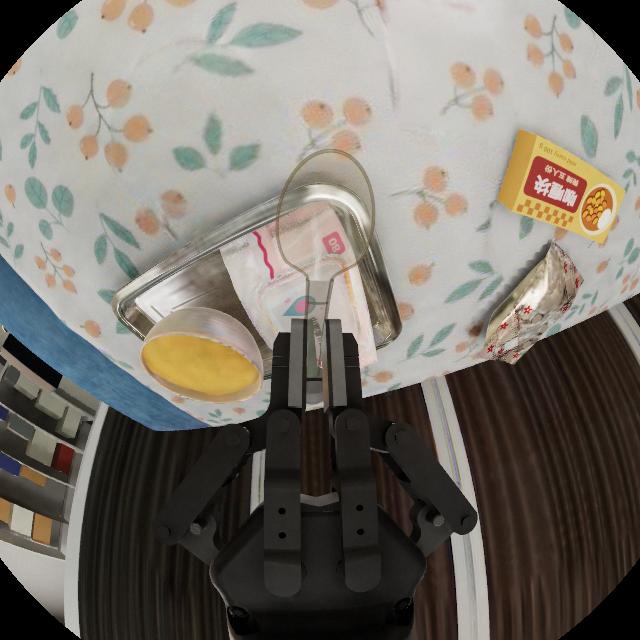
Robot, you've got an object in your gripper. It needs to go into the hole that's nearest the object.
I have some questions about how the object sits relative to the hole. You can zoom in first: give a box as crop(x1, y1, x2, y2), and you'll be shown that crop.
crop(250, 310, 350, 410)
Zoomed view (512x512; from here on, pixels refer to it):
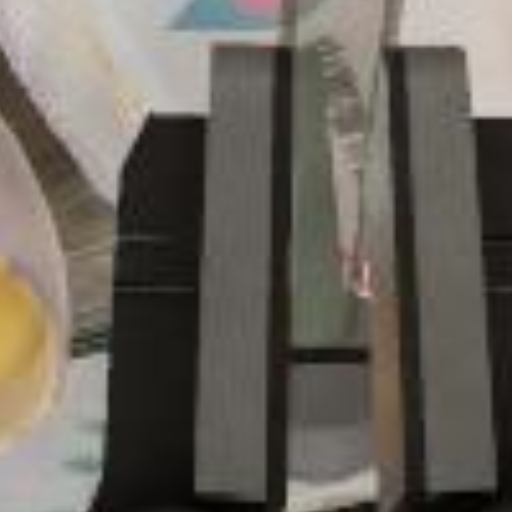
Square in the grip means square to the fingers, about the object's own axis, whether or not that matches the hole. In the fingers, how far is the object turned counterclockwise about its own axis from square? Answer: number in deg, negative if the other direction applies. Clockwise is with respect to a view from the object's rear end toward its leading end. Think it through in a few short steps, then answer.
Across its leading end, its midline runs from [274, 344] to [339, 344]
Square in the fingers, that would run from [274, 344] to [339, 344]
So it's rolled about 0°
So: 0
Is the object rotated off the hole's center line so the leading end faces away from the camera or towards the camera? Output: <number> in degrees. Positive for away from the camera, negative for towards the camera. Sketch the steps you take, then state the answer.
If it were straight, the object would be seen about 31° from end-on
It's seen about 24° from end-on
Its rear end leans 31 - 24 = 7° towards the camera, so its leading end points away from the camera
So: +7
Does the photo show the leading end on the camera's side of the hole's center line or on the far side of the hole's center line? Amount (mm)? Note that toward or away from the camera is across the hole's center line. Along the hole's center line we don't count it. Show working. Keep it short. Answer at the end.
Leading end at [307, 344], hole at [323, 355]
Gap along the axis ≈ 1.6 mm
Pushed straight in, it lands at [306, 351]
Its miss has a component of 2.0 px away from the camera
Scale that way ≈ 7.09 px/mm
Offset = 2.0 / 7.09 = 0.3 mm
So: 0.3 mm to the far side
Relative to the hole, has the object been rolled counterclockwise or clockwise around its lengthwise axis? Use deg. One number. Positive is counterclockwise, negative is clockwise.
-1
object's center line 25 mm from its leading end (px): [316, 249]
